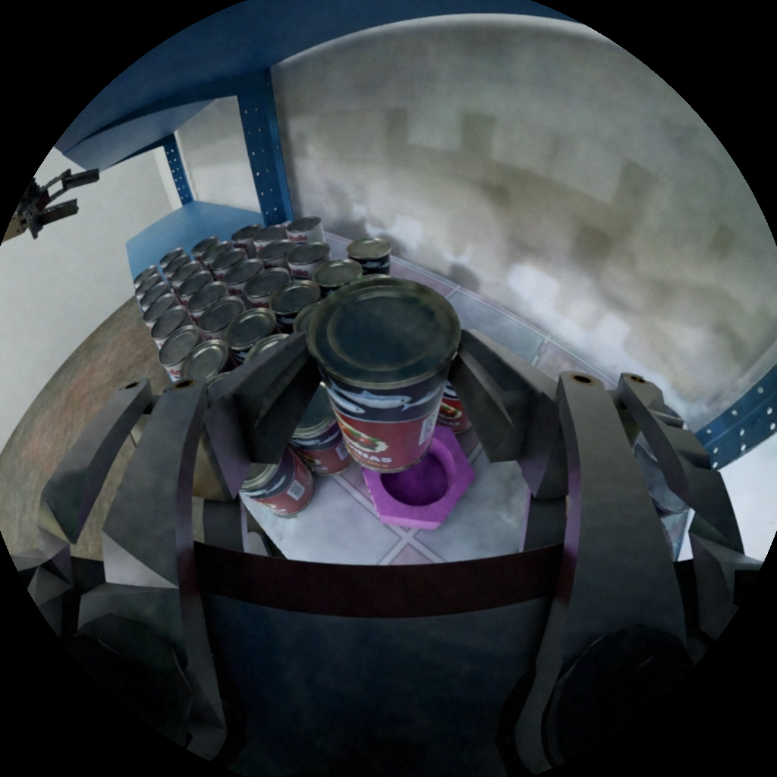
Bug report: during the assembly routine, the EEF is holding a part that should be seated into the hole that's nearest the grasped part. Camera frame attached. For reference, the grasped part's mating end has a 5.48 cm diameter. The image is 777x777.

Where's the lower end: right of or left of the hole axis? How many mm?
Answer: left, 22.1 mm

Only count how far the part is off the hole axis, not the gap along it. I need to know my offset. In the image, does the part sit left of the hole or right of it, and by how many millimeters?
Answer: Left of it, 22.1 mm

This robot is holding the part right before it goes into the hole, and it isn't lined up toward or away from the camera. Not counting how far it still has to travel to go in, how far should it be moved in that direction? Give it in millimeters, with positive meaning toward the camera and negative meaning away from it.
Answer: +6.3 mm

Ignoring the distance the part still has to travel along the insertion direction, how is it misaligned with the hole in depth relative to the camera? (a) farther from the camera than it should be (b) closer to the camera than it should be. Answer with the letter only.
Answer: a

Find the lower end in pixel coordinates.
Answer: (388, 429)

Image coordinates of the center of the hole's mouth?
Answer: (417, 468)

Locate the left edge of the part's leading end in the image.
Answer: (343, 425)

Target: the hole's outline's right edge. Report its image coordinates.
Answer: (455, 471)

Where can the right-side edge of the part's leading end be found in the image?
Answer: (433, 433)

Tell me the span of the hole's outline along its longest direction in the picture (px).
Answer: 77 px

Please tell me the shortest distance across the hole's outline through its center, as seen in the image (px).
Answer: 72 px

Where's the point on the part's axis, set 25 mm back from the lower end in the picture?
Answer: (387, 409)

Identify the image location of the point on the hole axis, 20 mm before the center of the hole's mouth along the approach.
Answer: (419, 459)

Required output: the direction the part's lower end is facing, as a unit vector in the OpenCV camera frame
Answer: [0.02, 0.56, 0.83]

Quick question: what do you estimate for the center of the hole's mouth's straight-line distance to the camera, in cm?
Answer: 21.6 cm

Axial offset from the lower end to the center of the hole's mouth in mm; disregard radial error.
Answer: 49.1 mm

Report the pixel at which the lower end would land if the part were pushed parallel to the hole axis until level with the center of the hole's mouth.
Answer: (388, 458)

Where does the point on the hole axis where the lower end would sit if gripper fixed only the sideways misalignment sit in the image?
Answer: (424, 442)
